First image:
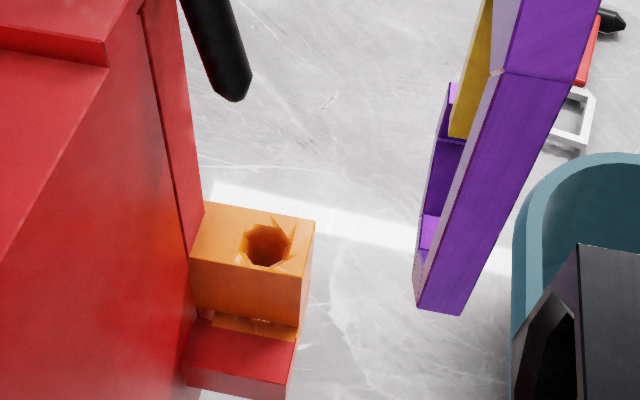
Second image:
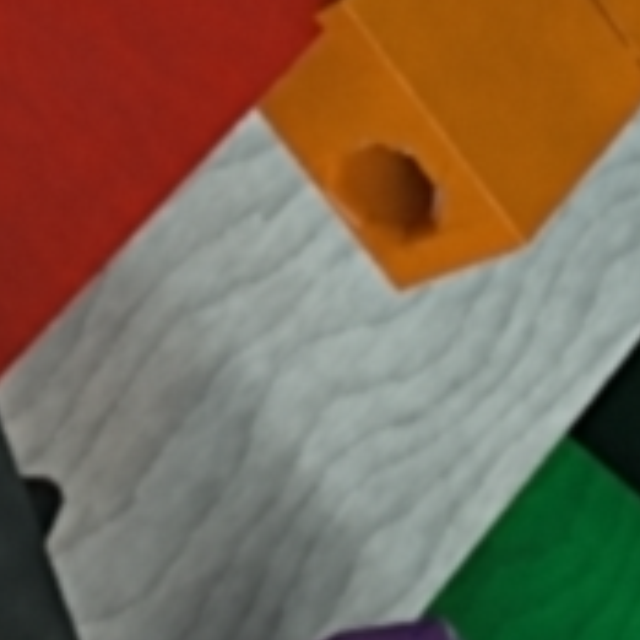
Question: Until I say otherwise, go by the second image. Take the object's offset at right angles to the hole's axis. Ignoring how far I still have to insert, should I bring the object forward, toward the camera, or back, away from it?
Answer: I should bring it back.
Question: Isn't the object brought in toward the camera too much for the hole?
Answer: Yes
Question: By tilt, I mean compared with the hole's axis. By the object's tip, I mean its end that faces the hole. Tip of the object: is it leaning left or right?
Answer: Right.
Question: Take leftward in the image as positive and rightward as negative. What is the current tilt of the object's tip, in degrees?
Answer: -12°
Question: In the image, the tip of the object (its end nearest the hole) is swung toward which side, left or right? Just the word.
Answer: right
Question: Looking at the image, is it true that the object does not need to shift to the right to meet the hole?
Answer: No
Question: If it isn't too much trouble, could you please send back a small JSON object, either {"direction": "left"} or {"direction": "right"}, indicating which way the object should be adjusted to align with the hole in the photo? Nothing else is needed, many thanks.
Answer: {"direction": "right"}
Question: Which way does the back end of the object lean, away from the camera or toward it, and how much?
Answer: Toward the camera, 7 degrees.
